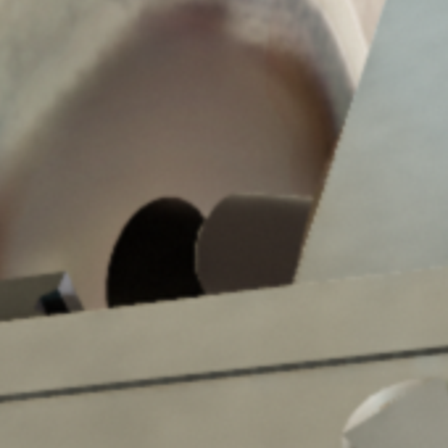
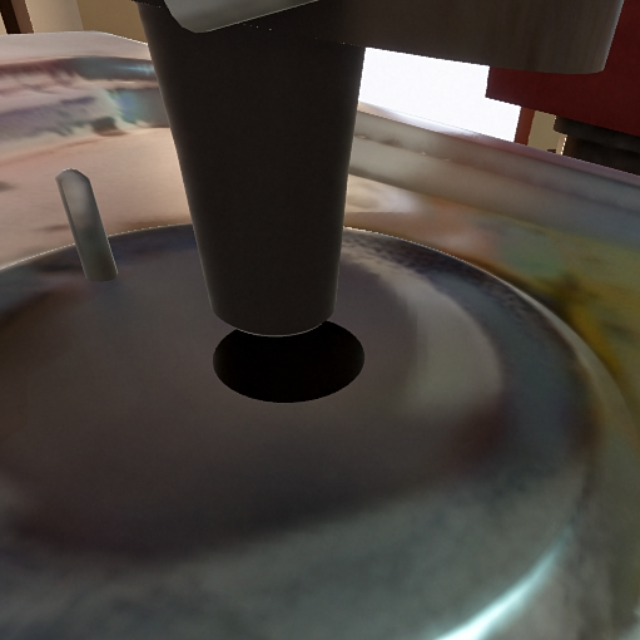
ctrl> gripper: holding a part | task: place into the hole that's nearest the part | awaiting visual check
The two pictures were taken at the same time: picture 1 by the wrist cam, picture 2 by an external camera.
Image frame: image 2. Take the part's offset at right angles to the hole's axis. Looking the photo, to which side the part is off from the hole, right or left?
Left

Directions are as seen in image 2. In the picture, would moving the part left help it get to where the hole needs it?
No

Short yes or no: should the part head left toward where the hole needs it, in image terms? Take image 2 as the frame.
No

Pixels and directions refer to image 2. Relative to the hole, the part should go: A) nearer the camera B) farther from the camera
B
